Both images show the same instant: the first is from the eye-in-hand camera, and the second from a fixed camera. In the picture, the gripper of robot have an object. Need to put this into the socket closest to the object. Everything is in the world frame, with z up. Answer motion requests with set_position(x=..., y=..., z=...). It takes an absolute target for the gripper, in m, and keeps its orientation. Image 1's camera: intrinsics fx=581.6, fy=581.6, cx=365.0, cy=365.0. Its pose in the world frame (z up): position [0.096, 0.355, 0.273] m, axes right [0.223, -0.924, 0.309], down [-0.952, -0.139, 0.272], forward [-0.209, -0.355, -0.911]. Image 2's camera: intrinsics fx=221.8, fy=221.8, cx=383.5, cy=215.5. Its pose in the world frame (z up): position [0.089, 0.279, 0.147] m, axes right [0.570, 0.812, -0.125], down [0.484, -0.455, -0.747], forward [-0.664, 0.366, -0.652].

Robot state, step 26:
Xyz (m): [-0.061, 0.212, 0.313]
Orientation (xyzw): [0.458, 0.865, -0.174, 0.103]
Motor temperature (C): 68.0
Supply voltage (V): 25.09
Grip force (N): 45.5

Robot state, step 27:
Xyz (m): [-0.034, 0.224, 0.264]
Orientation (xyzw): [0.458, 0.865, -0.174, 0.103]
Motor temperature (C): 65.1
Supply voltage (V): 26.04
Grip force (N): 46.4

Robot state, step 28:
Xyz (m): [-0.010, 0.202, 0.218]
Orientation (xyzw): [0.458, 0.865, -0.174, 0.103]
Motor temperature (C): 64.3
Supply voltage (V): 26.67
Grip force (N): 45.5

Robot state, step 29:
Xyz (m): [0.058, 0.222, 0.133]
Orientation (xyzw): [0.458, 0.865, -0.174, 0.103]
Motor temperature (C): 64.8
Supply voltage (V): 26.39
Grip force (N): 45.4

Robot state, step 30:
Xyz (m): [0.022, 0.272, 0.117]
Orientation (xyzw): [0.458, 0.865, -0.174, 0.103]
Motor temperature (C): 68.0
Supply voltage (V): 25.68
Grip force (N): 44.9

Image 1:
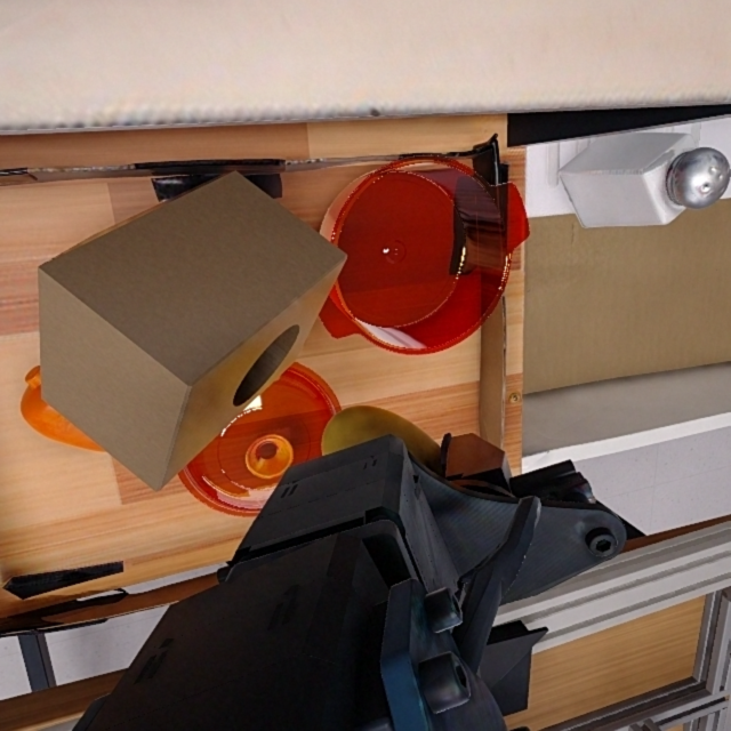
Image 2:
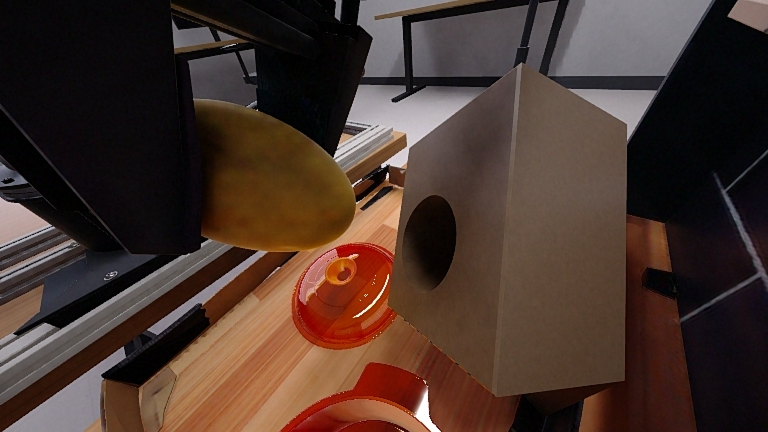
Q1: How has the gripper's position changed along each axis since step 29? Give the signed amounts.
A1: [-0.036, 0.050, -0.016]

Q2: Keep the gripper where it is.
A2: set_position(x=0.022, y=0.272, z=0.117)
